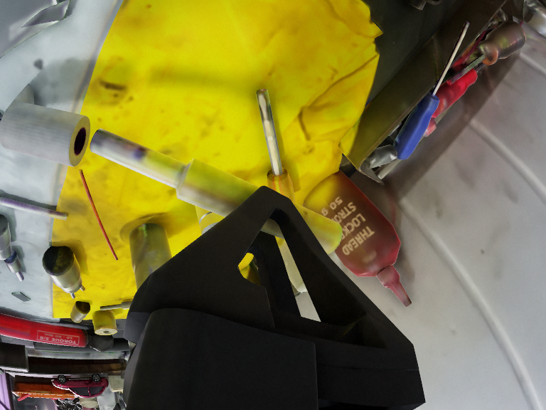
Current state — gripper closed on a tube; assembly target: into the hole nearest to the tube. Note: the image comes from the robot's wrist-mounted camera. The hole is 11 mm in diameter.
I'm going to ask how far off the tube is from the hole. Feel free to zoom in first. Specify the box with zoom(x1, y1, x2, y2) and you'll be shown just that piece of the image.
zoom(40, 50, 190, 200)
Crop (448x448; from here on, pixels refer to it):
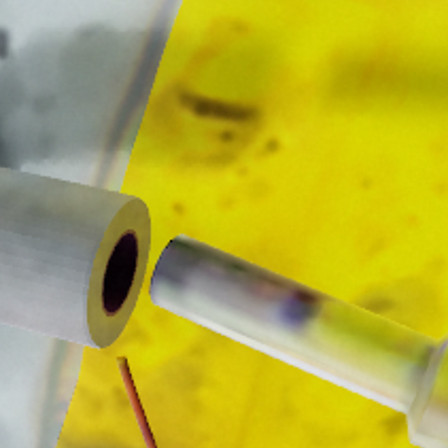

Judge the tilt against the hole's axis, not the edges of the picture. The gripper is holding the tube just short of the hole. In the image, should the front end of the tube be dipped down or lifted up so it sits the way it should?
down

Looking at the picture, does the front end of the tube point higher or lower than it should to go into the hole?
higher

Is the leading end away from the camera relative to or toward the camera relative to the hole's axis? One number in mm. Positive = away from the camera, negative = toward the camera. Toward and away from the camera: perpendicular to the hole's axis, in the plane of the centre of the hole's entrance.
-2

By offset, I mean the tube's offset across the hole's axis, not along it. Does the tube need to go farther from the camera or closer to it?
Farther from the camera, by 2 mm.

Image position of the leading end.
(165, 267)

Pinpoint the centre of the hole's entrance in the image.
(120, 273)

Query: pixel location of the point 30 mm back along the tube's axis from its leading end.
(359, 350)

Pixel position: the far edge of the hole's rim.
(133, 276)

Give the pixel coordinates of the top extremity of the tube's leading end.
(180, 231)

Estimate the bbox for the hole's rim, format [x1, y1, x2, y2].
[103, 232, 137, 313]

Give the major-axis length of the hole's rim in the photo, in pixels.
82 px

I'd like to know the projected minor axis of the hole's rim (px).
28 px

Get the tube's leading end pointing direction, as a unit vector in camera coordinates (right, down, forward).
[-0.84, -0.36, -0.40]

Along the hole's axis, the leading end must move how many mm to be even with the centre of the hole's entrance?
7 mm

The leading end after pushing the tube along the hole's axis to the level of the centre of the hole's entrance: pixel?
(119, 256)

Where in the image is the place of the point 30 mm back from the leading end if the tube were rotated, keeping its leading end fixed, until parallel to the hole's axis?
(370, 319)
